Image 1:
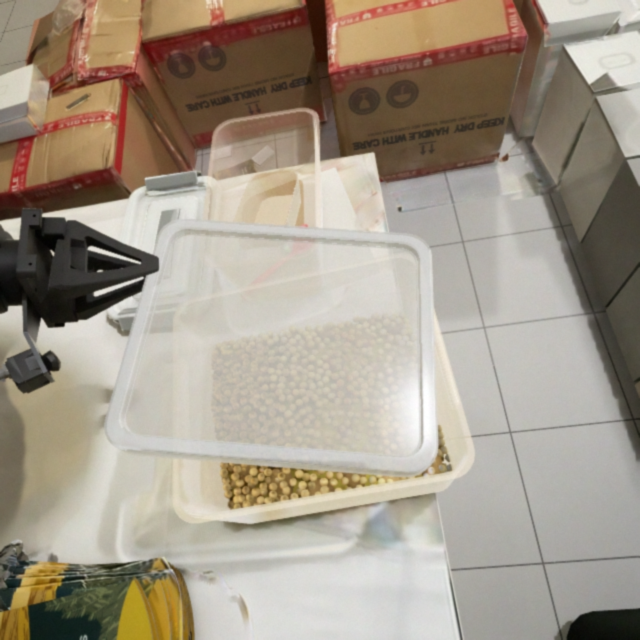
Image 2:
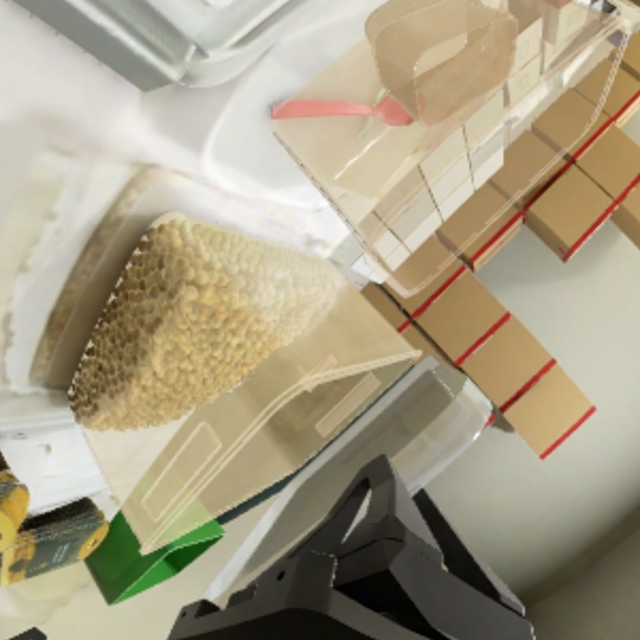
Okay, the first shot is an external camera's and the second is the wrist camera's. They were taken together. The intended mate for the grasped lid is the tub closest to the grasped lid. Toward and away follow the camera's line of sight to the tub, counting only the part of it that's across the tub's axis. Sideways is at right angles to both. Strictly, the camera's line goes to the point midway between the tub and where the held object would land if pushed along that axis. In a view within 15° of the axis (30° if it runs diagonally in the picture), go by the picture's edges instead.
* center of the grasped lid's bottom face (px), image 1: x=284, y=337
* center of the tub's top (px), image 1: x=305, y=375
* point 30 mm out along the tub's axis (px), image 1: x=298, y=363
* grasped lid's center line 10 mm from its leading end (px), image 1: x=283, y=333
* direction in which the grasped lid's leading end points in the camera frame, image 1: [-0.01, 0.45, 0.89]
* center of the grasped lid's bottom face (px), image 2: x=336, y=458
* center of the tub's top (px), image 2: x=298, y=447
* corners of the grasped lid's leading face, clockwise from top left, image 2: x=288, y=483, x=429, y=352, x=475, y=381, x=176, y=624
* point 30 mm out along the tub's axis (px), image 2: x=321, y=474
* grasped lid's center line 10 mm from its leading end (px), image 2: x=345, y=467
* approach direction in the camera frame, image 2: [-0.65, -0.73, 0.23]
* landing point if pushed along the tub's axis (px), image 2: x=313, y=430
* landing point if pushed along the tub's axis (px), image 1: x=291, y=350
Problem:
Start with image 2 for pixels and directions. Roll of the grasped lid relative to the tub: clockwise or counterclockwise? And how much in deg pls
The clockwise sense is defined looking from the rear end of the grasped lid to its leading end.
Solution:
13° clockwise
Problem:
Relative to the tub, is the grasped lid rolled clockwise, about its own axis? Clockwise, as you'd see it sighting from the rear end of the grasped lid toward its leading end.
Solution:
yes
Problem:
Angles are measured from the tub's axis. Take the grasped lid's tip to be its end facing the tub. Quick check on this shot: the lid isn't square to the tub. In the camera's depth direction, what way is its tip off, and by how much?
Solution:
Toward the camera, 9°
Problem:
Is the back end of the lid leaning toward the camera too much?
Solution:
No
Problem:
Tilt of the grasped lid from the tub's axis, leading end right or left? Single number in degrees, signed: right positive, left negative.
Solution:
-5
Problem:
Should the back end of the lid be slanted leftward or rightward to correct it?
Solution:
It should be slanted leftward.
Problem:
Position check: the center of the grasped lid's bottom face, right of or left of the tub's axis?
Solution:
right
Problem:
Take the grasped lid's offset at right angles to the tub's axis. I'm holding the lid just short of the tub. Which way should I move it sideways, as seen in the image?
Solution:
Left.
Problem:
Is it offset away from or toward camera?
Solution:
Toward
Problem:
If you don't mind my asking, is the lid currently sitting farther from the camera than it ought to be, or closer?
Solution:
closer
